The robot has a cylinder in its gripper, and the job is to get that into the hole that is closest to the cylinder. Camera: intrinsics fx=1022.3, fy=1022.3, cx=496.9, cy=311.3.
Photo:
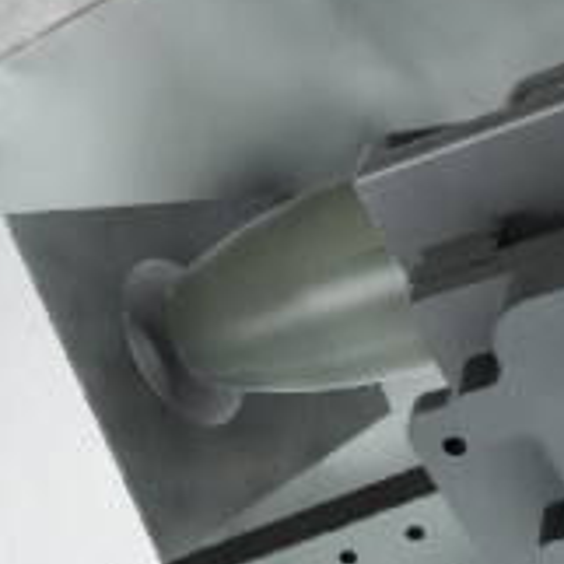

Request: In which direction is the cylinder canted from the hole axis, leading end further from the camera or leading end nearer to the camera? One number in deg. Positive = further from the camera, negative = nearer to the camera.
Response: 3

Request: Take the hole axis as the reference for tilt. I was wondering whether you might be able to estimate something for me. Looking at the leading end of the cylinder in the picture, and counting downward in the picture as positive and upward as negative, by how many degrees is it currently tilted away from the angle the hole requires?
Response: -6°

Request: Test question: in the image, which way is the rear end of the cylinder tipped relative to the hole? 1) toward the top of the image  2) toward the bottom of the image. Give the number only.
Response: 2
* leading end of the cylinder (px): (204, 330)
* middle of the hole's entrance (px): (187, 341)
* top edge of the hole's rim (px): (146, 259)
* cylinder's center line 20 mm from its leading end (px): (287, 304)
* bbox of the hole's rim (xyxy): [121, 258, 244, 425]
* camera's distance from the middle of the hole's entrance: 21.8 cm
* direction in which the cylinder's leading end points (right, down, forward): [-0.91, 0.26, 0.33]
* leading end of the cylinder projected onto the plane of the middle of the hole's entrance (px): (185, 339)
